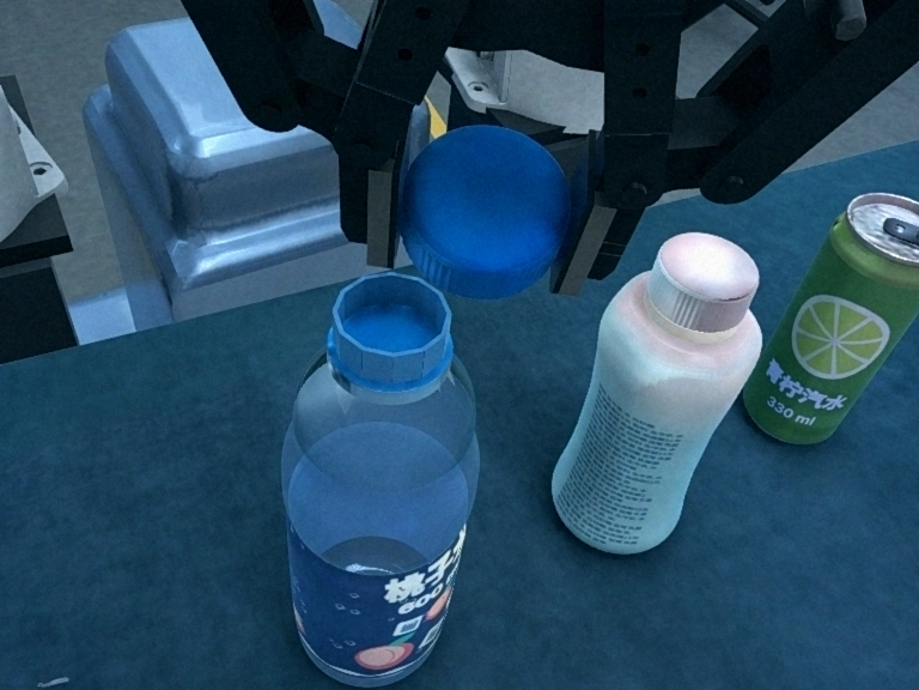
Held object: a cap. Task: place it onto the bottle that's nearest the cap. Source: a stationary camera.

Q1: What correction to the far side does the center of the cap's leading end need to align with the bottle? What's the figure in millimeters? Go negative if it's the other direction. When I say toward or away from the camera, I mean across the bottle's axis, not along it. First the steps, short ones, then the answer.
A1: Leading end at (480, 225), bottle at (392, 312)
Gap along the axis ≈ 42.2 mm
Pushed straight on, it lands at (462, 341)
Its miss has a component of 21.1 px to the near side
Scale that way ≈ 2.5 px/mm
Offset = 21.1 / 2.5 = 8.4 mm
Answer: +8.4
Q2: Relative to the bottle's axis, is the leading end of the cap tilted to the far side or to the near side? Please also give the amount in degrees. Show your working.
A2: If it were straight, the cap would be seen about 52° from end-on
It's seen about 28° from end-on
Its top leans 52 - 28 = 24° to the near side, so its leading end points to the far side
Answer: Far side, 24 degrees
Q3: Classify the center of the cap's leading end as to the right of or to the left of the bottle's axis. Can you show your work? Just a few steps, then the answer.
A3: Leading end at (480, 225), bottle at (392, 312)
Gap along the axis ≈ 42.2 mm
Pushed straight on, it lands at (462, 341)
Its miss has a component of 72.9 px right
Scale that way ≈ 3.49 px/mm
Offset = 72.9 / 3.49 = 20.9 mm
Answer: Right
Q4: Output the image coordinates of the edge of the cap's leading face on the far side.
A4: (487, 155)
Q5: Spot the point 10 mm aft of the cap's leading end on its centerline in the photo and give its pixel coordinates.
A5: (485, 205)
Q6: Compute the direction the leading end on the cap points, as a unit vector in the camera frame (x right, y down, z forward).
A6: [-0.09, 0.33, 0.94]
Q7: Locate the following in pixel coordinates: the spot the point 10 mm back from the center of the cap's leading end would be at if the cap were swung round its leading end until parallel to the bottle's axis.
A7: (486, 192)
